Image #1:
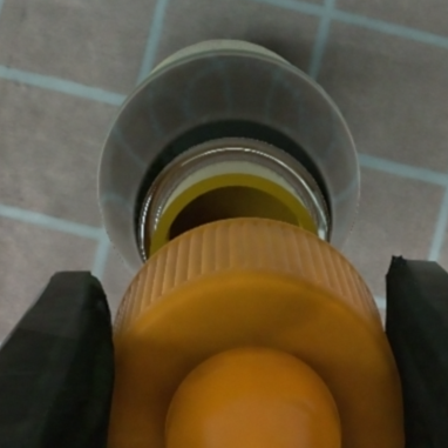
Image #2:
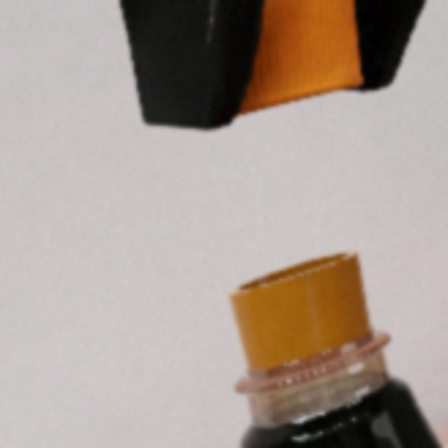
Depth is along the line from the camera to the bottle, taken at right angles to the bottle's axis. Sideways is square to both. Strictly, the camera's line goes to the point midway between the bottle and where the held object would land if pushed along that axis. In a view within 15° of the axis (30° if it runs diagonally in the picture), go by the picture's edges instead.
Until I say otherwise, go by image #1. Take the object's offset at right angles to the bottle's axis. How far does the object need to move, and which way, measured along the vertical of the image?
2 mm toward the top
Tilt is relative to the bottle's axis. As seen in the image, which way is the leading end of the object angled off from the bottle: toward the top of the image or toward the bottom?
top
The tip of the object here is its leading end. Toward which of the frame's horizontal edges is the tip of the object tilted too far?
Toward the top edge
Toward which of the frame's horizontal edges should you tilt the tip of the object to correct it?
Toward the bottom edge
